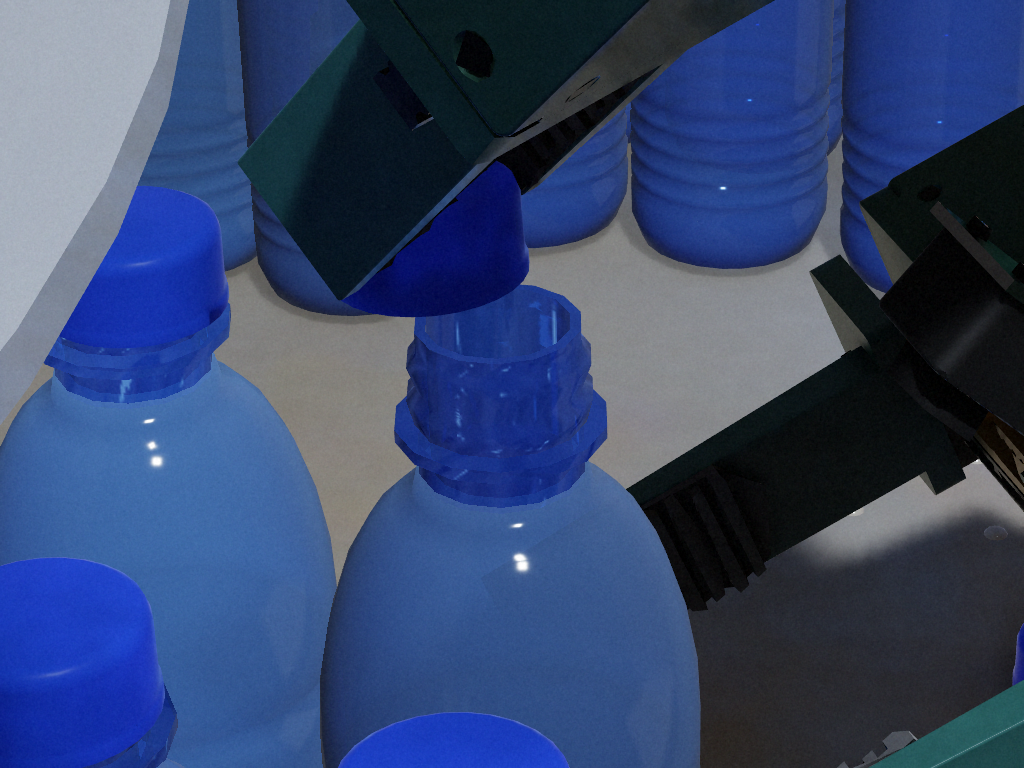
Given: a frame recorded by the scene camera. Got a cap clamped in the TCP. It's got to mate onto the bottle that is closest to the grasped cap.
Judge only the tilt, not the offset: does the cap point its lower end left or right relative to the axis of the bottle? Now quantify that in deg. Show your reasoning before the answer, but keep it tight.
Lower end at (429, 272)
10 mm back along its center line: (423, 209)
If it were straight, that would be at (427, 210)
The difference has a component of 3.7 px left
At about 6.95 px/mm, that's 3.7 / 6.95 = 0.5 mm
Its tail end leans asin(0.5 / 10) = 3° that way, so its lower end points right
So: Right, 3°
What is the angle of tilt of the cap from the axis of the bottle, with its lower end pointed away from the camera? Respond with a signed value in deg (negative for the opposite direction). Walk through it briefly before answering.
If it were straight, the cap would be seen about 62° from end-on
It's seen about 65° from end-on
Its tail end leans 65 - 62 = 3° away from the camera, so its lower end points towards the camera
So: -3
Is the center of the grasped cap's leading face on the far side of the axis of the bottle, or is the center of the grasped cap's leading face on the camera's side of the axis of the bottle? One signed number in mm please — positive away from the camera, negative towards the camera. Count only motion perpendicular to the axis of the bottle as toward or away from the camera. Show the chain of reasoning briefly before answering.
Lower end at (429, 272), bottle at (497, 322)
Gap along the axis ≈ 2.8 mm
Pushed straight on, it lands at (430, 289)
Its miss has a component of 35.2 px away from the camera
Scale that way ≈ 3.28 px/mm
Offset = 35.2 / 3.28 = 10.7 mm
So: 10.7
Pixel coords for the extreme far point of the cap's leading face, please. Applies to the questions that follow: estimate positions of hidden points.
(429, 230)
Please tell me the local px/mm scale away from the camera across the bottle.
3.3
